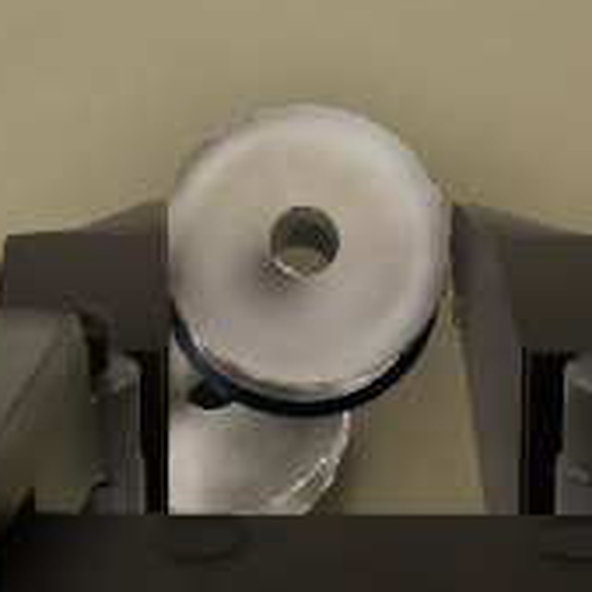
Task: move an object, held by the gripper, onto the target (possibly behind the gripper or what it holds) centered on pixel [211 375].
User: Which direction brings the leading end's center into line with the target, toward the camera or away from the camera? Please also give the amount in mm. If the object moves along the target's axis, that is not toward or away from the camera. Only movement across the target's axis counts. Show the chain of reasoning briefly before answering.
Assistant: Leading end at (299, 280), target at (211, 375)
Gap along the axis ≈ 6.3 mm
Pushed straight on, it lands at (300, 304)
Its miss has a component of 64.9 px away from the camera
Scale that way ≈ 10.48 px/mm
Offset = 64.9 / 10.48 = 6.2 mm
So: toward, 6.2 mm
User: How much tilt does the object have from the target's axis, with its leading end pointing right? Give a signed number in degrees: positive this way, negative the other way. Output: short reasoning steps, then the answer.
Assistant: Leading end at (299, 280)
10 mm back along its center line: (304, 243)
If it were straight, that would be at (298, 241)
The difference has a component of 5.9 px right
At about 11.38 px/mm, that's 5.9 / 11.38 = 0.5 mm
Its top leans asin(0.5 / 10) = 3° that way, so its leading end points left
So: -3
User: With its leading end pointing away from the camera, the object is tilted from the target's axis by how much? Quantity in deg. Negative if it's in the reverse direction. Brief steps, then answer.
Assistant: If it were straight, the object would be seen about 20° from end-on
It's seen about 19° from end-on
Its top leans 20 - 19 = 1° toward the camera, so its leading end points away from the camera
So: 1
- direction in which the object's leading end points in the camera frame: [0.00, 0.50, 0.86]
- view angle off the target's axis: 18°
